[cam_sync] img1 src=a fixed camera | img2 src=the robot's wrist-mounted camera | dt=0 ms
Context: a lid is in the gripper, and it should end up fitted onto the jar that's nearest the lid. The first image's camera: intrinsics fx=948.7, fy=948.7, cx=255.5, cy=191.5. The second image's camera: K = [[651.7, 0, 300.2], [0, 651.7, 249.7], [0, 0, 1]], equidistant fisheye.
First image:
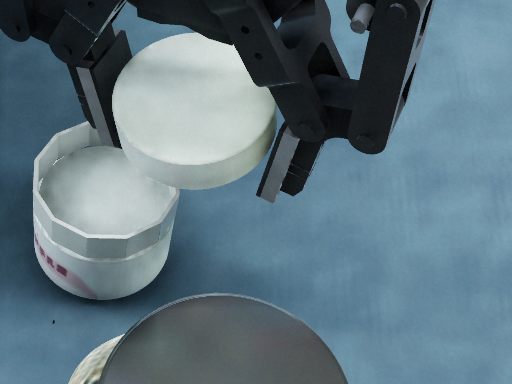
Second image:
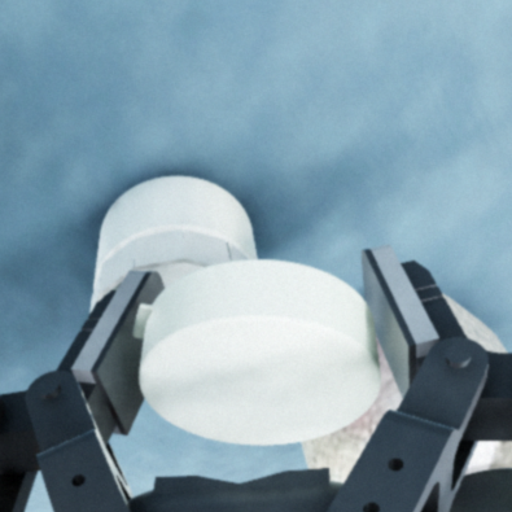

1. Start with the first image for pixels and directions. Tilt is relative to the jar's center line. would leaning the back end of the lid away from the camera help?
yes
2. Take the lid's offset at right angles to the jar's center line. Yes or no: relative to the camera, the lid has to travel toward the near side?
Yes
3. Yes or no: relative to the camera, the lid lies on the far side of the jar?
Yes
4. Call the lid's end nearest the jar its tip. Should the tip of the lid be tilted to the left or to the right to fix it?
The tip should be tilted to the left.
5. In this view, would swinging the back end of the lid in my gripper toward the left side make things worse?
Yes
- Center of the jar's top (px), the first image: (107, 177)
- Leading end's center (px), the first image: (197, 123)
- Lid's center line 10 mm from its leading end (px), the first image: (195, 105)
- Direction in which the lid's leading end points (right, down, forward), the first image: [0.02, 0.53, 0.85]
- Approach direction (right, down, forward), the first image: [-0.17, 0.57, 0.80]
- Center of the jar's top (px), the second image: (179, 330)
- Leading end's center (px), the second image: (260, 334)
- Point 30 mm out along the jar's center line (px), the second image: (183, 413)
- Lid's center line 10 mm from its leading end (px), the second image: (260, 370)
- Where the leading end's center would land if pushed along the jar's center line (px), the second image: (248, 266)
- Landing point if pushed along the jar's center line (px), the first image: (189, 168)
